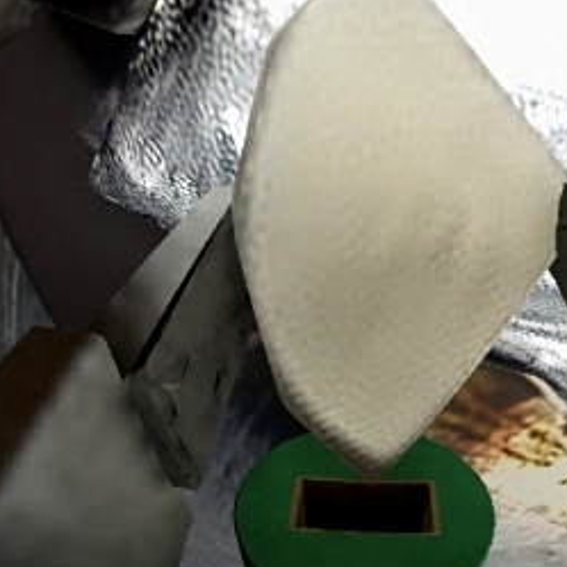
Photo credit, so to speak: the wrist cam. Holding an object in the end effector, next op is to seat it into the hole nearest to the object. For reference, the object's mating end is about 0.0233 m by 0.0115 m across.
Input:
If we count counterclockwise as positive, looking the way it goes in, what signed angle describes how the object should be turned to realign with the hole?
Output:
-18°

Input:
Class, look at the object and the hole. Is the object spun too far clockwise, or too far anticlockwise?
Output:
anticlockwise

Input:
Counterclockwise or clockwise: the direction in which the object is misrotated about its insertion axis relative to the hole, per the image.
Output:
counterclockwise

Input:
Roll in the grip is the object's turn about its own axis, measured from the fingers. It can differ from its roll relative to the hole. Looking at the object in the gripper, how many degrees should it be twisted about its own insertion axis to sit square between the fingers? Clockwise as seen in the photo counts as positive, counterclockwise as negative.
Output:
18°

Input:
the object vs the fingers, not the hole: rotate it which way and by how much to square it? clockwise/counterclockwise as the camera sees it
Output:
clockwise, 18°

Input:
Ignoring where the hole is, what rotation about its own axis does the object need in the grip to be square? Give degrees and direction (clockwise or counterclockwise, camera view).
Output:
18° clockwise
